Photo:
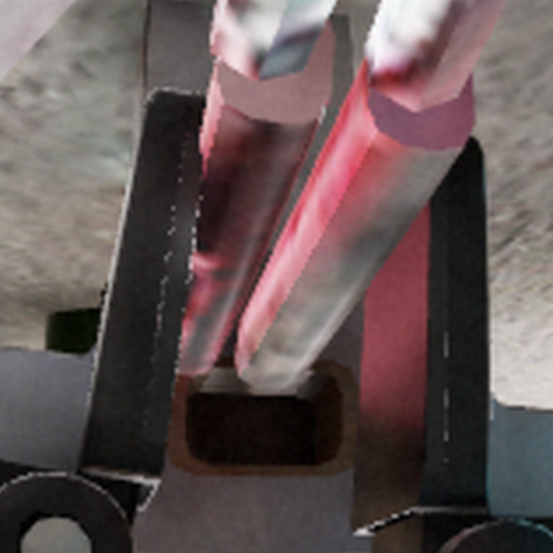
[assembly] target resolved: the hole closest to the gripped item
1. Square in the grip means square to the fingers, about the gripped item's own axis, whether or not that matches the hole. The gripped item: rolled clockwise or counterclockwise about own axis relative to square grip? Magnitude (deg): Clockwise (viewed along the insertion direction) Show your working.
Across its leading end, its midline runs from x=152, y=324 to x=306, y=349
Square in the fingers, that would run from x=152, y=325 to x=306, y=348
So it's rolled about 0°
So: 0°
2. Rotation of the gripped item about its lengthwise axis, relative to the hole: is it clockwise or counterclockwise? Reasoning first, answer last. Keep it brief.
Across its leading end, its midline runs from x=152, y=324 to x=306, y=349
Matched to the hole, that would run from x=151, y=333 to x=306, y=340
So it's rolled about 7° clockwise
So: Clockwise
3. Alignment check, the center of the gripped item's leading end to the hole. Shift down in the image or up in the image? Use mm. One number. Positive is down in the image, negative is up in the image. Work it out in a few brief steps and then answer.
Leading end at x=230, y=338, hole at x=265, y=416
Gap along the axis ≈ 12.4 mm
Pushed straight in, it lands at x=217, y=360
Its miss has a component of 54.7 px up in the image
Scale that way ≈ 6.26 px/mm
Offset = 54.7 / 6.26 = 8.7 mm
So: 8.7
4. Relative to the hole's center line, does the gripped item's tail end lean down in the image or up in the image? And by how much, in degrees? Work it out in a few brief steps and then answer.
Leading end at x=230, y=338
50 mm back along its center line: x=315, y=152
If it were straight, that would be at x=313, y=191
The difference has a component of 40.1 px up in the image
At about 9.28 px/mm, that's 40.1 / 9.28 = 4.3 mm
Its tail end leans asin(4.3 / 50) = 5° that way, so its leading end points down in the image
So: Up, 5°
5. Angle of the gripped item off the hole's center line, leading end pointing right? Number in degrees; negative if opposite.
-1
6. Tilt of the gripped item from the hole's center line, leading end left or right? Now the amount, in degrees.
Left, 1°
